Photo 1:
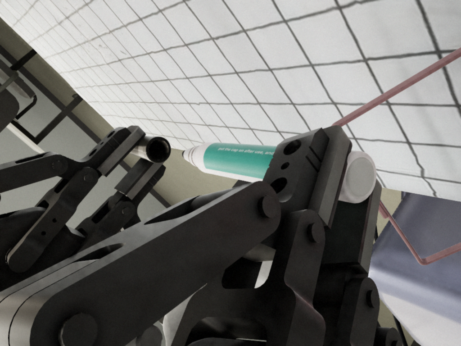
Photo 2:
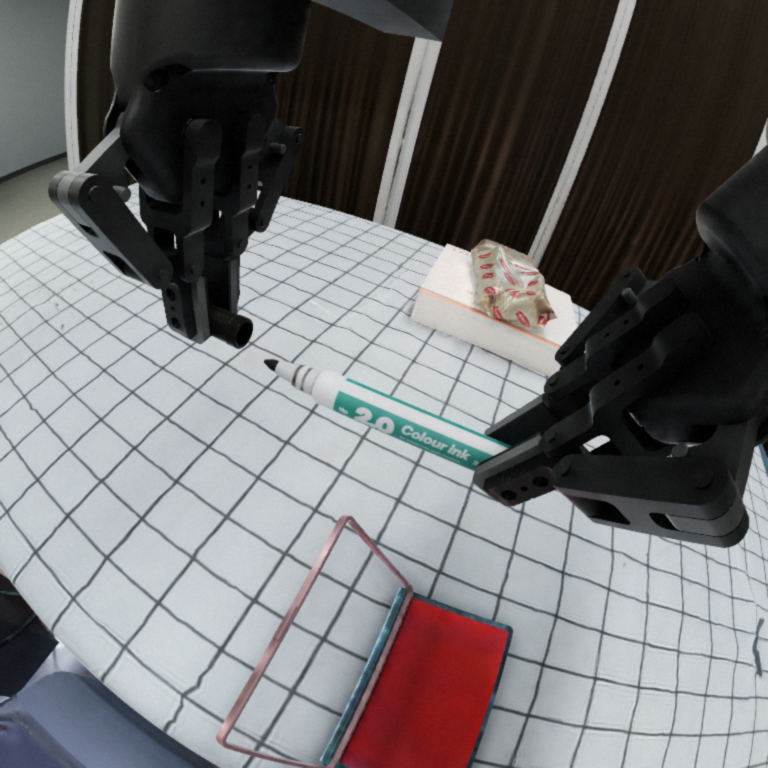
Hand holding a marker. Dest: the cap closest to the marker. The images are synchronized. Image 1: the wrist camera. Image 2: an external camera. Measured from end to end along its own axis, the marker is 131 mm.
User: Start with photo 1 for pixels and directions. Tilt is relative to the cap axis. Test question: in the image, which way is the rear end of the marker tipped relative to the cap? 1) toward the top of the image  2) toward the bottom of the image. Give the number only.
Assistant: 1
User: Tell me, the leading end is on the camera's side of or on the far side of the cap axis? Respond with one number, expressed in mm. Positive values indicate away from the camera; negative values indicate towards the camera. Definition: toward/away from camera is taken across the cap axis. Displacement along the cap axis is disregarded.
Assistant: +7.9
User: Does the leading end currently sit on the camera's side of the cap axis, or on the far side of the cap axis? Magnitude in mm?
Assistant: far side, 7.9 mm
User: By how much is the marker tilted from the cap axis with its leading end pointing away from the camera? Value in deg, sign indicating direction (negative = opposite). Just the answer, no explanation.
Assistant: 0
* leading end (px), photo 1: (182, 154)
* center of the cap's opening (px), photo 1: (159, 150)
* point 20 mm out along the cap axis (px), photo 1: (172, 152)
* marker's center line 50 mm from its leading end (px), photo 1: (227, 159)
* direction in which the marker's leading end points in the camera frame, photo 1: [-0.52, -0.09, 0.85]
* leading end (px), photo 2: (264, 360)
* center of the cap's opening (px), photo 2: (244, 334)
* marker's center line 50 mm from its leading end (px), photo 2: (359, 402)
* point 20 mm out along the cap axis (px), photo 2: (277, 348)
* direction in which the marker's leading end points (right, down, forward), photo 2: [-0.92, -0.38, 0.12]
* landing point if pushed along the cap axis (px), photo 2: (236, 348)
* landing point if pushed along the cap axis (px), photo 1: (170, 151)
